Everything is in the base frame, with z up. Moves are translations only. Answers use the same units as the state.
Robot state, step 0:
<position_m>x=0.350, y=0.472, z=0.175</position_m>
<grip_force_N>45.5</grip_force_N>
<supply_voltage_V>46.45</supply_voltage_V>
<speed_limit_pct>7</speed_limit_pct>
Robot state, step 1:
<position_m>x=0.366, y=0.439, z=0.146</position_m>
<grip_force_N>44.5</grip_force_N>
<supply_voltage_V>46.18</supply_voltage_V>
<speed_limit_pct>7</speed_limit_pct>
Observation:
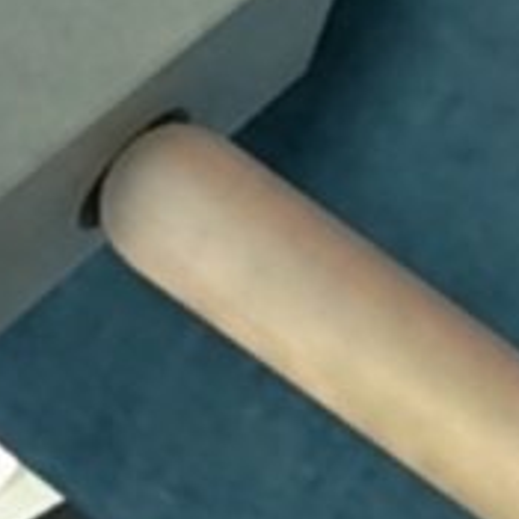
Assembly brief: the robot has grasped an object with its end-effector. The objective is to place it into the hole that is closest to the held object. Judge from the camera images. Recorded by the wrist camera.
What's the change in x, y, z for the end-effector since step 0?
x=0.016, y=-0.033, z=-0.029
